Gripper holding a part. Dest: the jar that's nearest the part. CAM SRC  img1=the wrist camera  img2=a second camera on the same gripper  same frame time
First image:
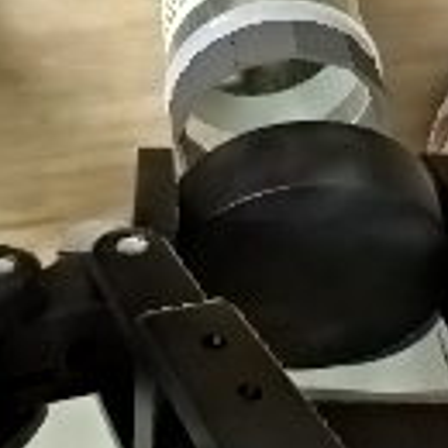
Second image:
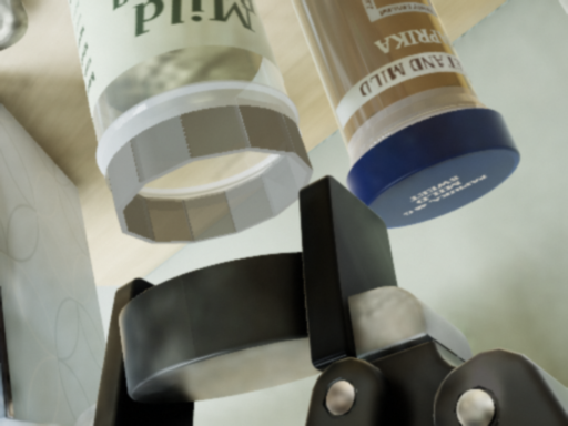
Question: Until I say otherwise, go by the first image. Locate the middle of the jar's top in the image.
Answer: [281, 138]
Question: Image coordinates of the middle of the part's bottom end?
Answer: [297, 224]
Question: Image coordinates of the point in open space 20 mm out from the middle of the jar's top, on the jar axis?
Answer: [295, 210]
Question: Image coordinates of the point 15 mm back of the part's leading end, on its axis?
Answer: [308, 286]
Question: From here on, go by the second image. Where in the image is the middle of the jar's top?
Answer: [217, 201]
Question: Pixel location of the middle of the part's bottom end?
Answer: [243, 300]
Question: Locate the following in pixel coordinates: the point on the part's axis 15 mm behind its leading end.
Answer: [257, 370]
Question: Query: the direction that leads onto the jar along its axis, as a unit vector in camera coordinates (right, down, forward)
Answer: [-0.28, -0.89, 0.37]
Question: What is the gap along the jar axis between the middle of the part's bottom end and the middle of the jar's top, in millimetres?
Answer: 23.5 mm
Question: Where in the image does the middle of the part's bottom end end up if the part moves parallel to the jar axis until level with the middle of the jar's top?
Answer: [216, 202]
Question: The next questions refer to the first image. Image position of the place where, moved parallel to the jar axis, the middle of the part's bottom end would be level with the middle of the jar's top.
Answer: [280, 137]
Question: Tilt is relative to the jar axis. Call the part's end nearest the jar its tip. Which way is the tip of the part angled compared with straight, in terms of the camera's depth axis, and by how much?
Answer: Away from the camera, 4°
